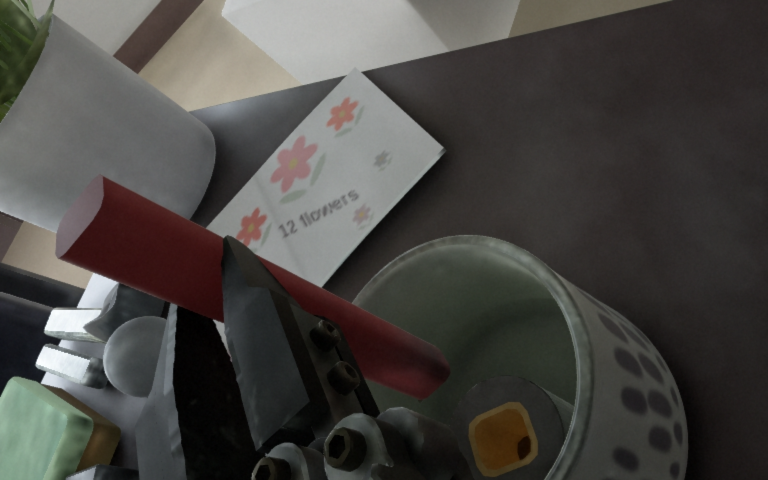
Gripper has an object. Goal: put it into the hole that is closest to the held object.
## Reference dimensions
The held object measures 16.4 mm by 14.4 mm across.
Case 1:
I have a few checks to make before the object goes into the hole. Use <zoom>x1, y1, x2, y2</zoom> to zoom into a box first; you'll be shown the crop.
<zoom>310, 220, 570, 480</zoom>
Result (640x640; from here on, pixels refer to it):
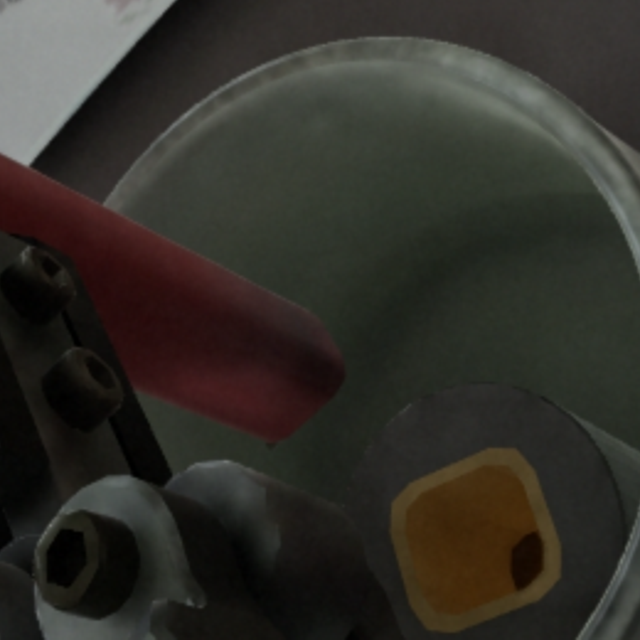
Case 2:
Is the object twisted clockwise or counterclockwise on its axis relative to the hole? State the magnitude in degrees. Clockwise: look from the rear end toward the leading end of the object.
counterclockwise, 16.1°
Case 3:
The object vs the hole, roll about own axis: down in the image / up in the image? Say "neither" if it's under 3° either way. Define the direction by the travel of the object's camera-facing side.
up
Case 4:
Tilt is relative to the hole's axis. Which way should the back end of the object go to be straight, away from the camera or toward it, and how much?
Toward the camera, 1.7 degrees.
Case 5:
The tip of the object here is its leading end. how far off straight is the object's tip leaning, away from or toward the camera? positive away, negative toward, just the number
-1.7°
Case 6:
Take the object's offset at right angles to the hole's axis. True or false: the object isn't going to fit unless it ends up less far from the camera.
True
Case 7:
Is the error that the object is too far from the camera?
Yes
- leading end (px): (288, 375)
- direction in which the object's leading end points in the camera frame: [0.62, 0.41, 0.67]
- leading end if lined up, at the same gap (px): (382, 504)
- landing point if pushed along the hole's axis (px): (378, 417)
